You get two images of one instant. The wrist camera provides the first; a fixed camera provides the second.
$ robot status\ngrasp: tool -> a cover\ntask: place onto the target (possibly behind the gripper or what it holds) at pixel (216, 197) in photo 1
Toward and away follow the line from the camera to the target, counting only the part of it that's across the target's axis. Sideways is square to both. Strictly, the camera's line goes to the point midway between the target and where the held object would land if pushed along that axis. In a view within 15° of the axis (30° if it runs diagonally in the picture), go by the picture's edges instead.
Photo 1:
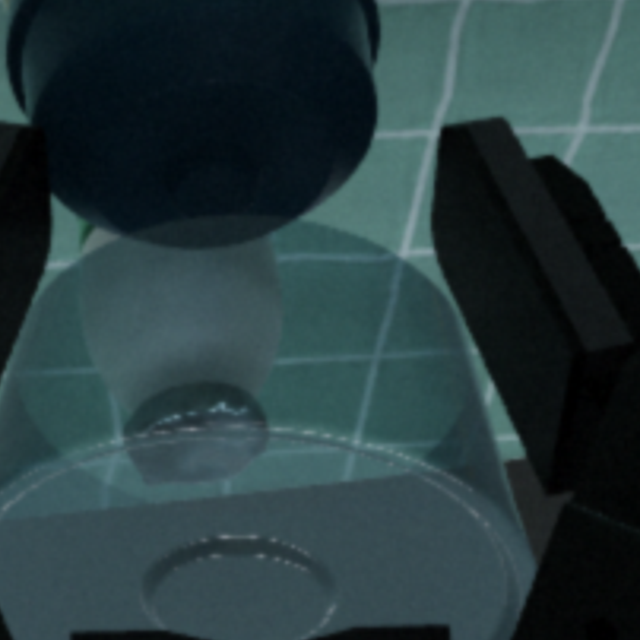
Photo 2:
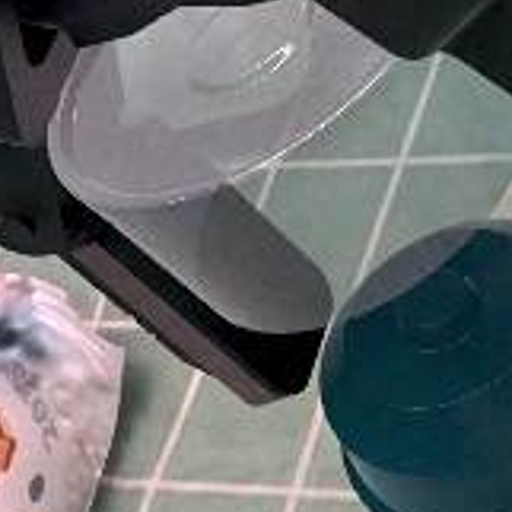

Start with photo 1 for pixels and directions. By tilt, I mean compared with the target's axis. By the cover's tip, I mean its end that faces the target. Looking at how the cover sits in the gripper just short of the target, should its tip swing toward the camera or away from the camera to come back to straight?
Its tip should swing 5° toward the camera.
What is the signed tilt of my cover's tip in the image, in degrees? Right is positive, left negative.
8°
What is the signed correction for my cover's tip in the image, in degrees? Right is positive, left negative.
-8°
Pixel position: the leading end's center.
(243, 376)
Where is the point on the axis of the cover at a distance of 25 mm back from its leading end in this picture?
(239, 599)
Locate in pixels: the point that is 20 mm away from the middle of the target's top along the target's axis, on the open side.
(237, 340)
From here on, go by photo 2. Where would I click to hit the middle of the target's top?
(432, 298)
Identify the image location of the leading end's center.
(358, 179)
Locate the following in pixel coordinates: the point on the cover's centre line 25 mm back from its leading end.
(247, 34)
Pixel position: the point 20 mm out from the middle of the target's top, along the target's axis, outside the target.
(372, 205)
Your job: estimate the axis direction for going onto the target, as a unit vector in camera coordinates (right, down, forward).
[0.35, 0.52, 0.78]
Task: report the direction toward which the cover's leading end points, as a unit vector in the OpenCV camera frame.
[0.46, 0.58, 0.68]
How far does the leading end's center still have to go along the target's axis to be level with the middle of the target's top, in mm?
24.8 mm
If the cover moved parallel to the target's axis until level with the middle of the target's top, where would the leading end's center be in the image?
(432, 296)
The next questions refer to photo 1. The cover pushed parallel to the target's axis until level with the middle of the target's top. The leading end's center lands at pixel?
(216, 195)
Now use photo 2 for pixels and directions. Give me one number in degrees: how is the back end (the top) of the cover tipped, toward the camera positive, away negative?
-8°
